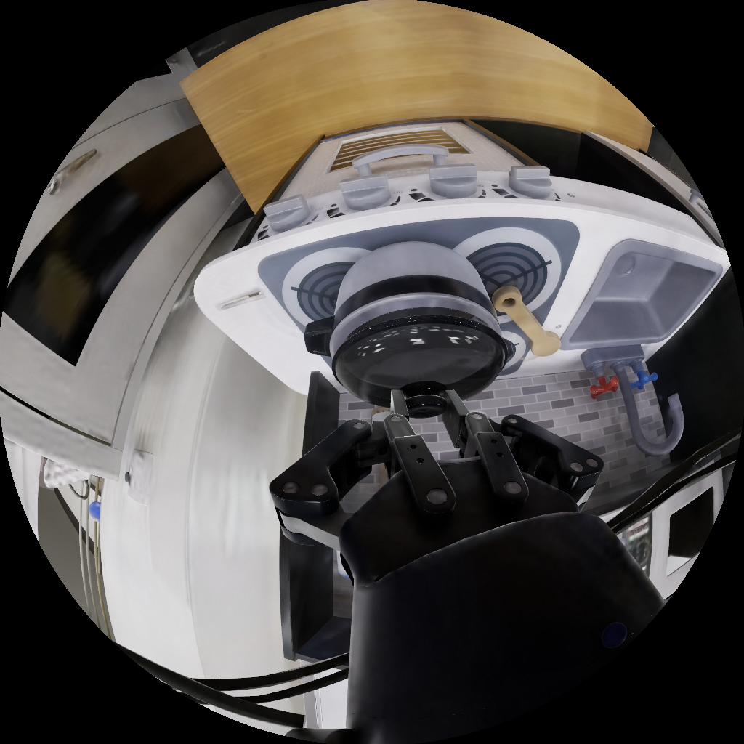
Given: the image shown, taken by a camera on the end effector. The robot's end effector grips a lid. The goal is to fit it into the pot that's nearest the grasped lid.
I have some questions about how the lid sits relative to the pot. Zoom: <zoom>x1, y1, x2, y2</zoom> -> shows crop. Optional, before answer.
<zoom>310, 180, 590, 460</zoom>
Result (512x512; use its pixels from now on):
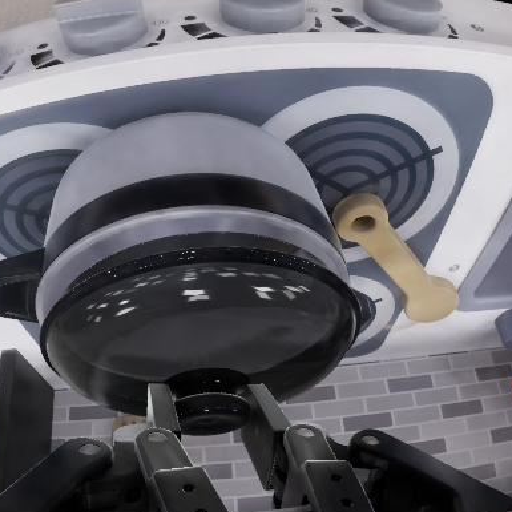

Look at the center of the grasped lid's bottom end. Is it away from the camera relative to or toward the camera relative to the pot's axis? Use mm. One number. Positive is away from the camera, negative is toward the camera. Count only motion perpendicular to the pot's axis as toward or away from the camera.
-4

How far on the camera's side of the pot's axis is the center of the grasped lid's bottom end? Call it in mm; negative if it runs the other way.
4

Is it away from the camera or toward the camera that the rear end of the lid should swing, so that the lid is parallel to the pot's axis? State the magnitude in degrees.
0°
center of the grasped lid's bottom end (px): (200, 326)
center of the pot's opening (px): (195, 320)
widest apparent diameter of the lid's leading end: 287 px
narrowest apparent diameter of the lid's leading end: 149 px
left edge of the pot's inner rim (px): (50, 332)
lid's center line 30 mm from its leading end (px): (206, 400)
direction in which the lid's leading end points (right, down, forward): [0.01, -0.89, 0.45]
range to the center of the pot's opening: 18.6 cm
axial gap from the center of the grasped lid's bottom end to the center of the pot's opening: 5 mm
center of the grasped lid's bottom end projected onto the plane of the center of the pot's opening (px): (199, 315)
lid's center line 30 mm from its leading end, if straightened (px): (206, 400)
